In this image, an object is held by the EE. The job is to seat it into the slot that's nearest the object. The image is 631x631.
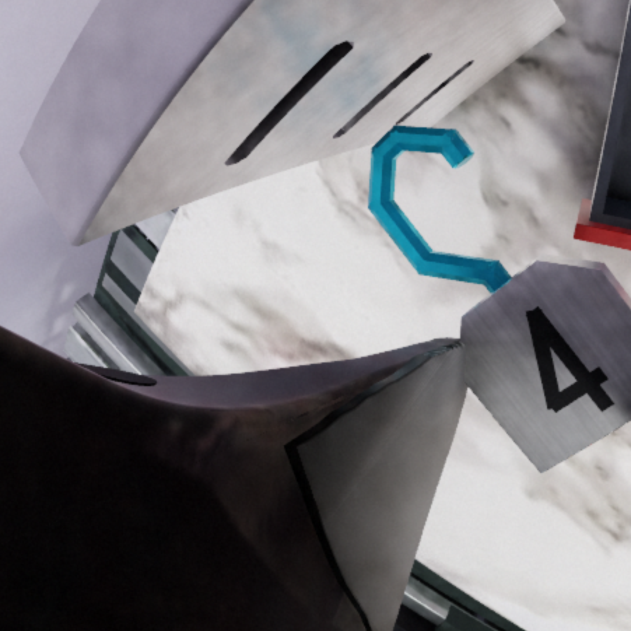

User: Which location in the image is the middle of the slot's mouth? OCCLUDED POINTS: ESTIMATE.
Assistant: x=380, y=96

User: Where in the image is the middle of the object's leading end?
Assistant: x=384, y=136

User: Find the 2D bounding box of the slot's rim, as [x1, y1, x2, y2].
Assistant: [329, 52, 435, 139]

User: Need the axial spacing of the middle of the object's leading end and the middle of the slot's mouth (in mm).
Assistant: 5.0

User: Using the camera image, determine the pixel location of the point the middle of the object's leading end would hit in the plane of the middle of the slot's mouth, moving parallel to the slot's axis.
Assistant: x=368, y=115

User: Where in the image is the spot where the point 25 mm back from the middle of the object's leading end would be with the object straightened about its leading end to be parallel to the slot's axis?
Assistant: x=466, y=240

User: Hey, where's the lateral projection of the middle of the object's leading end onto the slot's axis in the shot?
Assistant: x=397, y=118

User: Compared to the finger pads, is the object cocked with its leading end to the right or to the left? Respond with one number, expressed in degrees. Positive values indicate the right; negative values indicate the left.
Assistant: -45

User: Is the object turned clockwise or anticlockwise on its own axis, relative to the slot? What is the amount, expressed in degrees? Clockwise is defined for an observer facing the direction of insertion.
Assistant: 0°

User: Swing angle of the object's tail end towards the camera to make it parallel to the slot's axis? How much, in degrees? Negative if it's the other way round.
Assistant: -8

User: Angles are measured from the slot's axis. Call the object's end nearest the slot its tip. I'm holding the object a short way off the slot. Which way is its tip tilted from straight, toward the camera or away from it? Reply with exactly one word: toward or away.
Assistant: away

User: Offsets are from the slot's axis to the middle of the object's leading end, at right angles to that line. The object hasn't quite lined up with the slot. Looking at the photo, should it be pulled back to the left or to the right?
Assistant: It should be pulled back to the right.

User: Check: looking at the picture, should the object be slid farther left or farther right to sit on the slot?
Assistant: Farther right

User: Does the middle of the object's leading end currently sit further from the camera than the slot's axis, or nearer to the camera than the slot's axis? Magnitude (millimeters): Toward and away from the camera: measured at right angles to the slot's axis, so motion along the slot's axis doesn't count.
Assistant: 6.8 mm further
